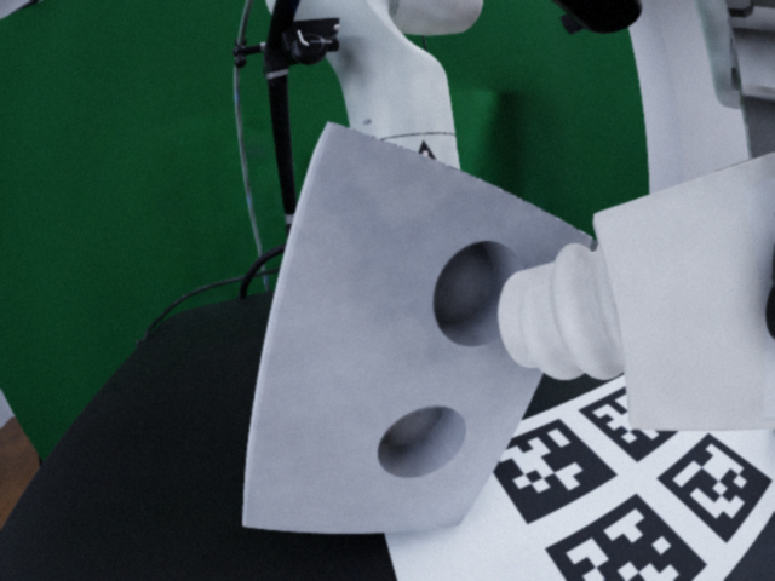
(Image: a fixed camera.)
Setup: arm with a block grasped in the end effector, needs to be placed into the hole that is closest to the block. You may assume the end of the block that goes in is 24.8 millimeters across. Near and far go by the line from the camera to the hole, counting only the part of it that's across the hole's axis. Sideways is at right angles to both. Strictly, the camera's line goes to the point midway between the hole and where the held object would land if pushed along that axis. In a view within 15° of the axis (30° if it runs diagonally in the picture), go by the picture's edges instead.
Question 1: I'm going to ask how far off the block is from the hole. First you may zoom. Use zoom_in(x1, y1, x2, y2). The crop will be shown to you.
zoom_in(290, 121, 750, 581)
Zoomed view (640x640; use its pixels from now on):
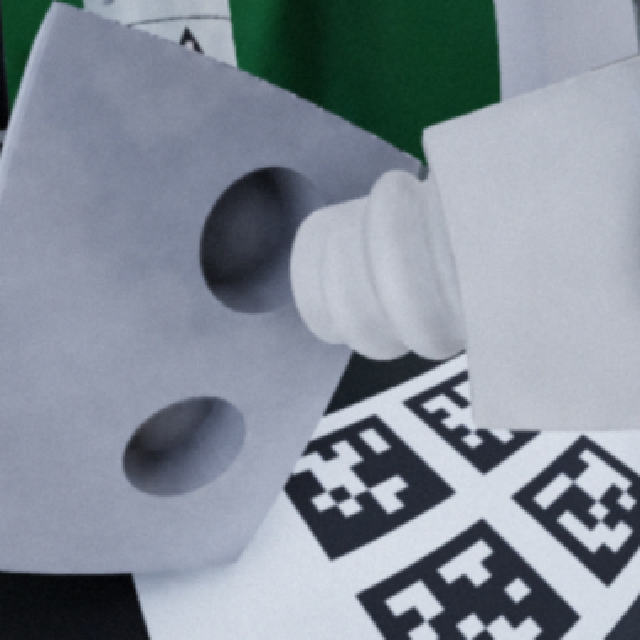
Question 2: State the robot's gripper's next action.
Swing the block's tail end 27.5 deg down in the image and 3.5 deg toward the camera, pivoting on its leading end. Shift the block 1.7 mm toward the camera. Then push it straight in.
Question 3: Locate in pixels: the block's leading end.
(332, 275)
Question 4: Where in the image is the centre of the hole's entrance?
(269, 243)
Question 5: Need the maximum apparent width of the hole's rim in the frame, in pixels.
152 px
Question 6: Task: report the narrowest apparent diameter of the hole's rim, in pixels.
122 px
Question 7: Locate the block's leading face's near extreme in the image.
(289, 250)
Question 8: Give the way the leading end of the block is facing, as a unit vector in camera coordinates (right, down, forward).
[-0.50, 0.16, 0.85]
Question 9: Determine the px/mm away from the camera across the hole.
4.6
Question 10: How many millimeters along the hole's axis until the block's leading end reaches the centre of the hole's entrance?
15.8 mm
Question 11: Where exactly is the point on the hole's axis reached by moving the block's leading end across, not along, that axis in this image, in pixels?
(324, 272)
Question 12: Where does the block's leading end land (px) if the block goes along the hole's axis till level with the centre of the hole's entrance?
(276, 246)
